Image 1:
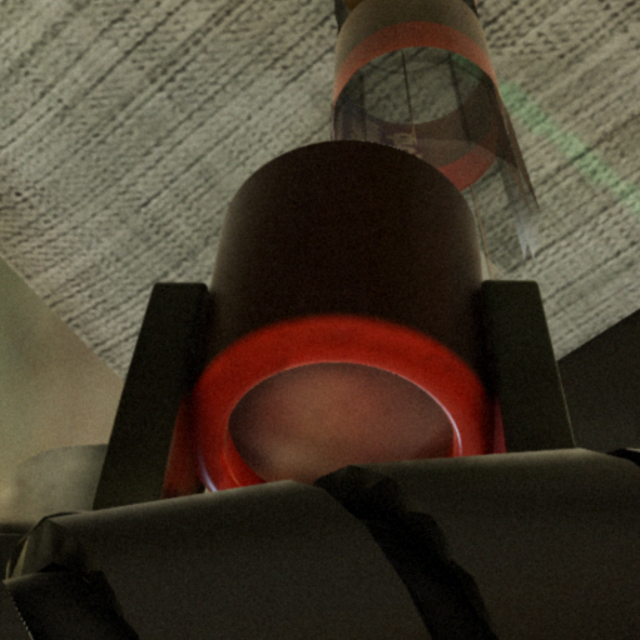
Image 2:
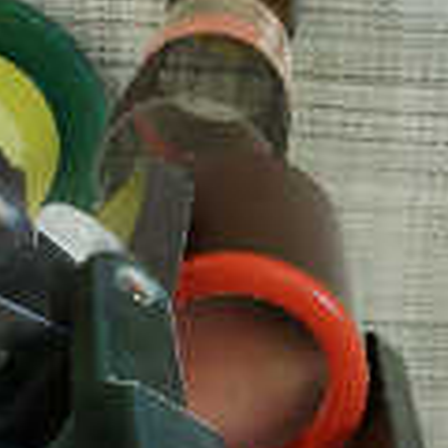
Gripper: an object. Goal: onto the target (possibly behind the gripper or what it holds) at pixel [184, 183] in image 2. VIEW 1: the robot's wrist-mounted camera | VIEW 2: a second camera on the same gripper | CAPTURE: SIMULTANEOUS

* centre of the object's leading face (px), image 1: [348, 249]
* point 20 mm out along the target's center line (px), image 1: [444, 310]
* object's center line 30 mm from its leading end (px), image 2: [223, 356]
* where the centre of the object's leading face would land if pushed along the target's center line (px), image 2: [236, 236]
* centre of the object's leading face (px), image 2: [232, 255]
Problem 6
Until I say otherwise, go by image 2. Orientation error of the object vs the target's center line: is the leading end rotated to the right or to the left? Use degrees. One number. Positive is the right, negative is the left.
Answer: -3
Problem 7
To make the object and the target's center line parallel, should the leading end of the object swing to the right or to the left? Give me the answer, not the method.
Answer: right
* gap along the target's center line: 6.5 mm
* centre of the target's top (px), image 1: [433, 231]
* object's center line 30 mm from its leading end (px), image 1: [346, 397]
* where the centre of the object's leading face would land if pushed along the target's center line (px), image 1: [348, 226]
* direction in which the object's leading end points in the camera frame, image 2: [0.05, -0.22, 0.97]
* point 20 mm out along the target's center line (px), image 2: [167, 240]
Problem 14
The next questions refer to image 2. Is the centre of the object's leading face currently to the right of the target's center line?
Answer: yes
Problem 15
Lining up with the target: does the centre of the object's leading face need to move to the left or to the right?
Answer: left
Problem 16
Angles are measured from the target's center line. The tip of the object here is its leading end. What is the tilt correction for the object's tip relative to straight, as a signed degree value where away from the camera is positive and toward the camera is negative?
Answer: -2°
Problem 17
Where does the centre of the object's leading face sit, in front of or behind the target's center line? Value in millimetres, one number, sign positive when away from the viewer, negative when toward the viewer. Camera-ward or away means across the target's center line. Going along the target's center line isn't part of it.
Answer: +7.3
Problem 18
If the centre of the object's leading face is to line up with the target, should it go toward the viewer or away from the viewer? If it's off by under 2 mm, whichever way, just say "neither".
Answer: toward
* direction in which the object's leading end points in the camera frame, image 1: [0.06, -0.50, 0.87]
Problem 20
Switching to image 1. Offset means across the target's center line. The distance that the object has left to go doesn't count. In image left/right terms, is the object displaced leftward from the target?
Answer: Yes
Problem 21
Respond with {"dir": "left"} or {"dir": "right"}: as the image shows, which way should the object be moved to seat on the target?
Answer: {"dir": "right"}
